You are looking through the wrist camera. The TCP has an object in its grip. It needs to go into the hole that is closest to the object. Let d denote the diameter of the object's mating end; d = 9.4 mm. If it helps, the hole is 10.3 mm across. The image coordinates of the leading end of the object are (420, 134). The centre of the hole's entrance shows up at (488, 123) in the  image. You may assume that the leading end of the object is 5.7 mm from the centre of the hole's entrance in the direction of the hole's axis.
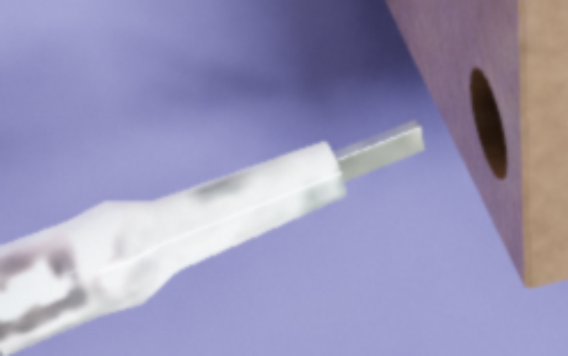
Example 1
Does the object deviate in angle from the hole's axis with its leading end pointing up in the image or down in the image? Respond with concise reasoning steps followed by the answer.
Leading end at (420, 134)
30 mm back along its center line: (108, 258)
If it were straight, that would be at (94, 210)
The difference has a component of 49.9 px down in the image
At about 11.57 px/mm, that's 49.9 / 11.57 = 4.3 mm
Its rear end leans asin(4.3 / 30) = 8° that way, so its leading end points up in the image
=> Up
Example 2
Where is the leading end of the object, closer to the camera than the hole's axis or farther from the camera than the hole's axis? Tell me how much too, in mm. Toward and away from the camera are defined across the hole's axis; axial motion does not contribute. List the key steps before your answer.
Leading end at (420, 134), hole at (488, 123)
Gap along the axis ≈ 5.7 mm
Pushed straight in, it lands at (480, 120)
Its miss has a component of 6.9 px farther from the camera
Scale that way ≈ 2.49 px/mm
Offset = 6.9 / 2.49 = 2.8 mm
=> Farther, 2.8 mm
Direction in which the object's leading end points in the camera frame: [0.92, -0.33, 0.19]
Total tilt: 8 deg
